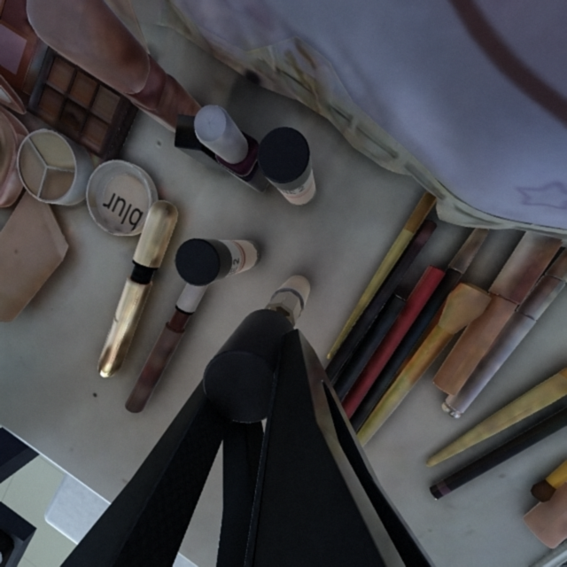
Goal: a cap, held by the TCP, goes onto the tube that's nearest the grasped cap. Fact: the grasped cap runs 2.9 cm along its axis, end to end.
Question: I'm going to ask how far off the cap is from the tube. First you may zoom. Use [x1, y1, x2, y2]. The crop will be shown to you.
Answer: [190, 290, 320, 420]
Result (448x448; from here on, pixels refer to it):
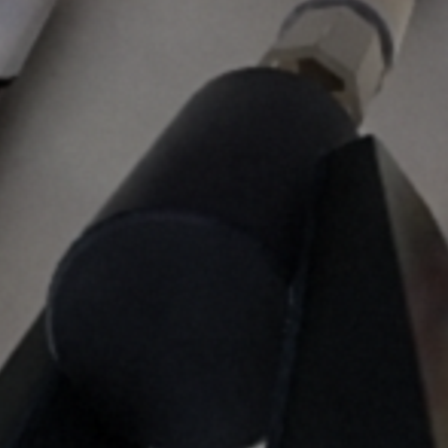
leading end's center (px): (268, 157)
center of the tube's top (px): (300, 105)
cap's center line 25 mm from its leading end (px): (194, 307)
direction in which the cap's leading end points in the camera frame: [0.15, -0.23, 0.96]
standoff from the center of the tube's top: 17.1 mm
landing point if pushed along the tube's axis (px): (300, 106)
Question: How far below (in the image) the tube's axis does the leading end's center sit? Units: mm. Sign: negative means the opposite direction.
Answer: 0.1
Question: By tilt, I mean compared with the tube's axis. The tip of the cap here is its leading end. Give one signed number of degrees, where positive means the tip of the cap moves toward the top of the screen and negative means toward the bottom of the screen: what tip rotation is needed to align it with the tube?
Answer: -5
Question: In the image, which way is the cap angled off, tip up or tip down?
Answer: Tip up
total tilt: 5°
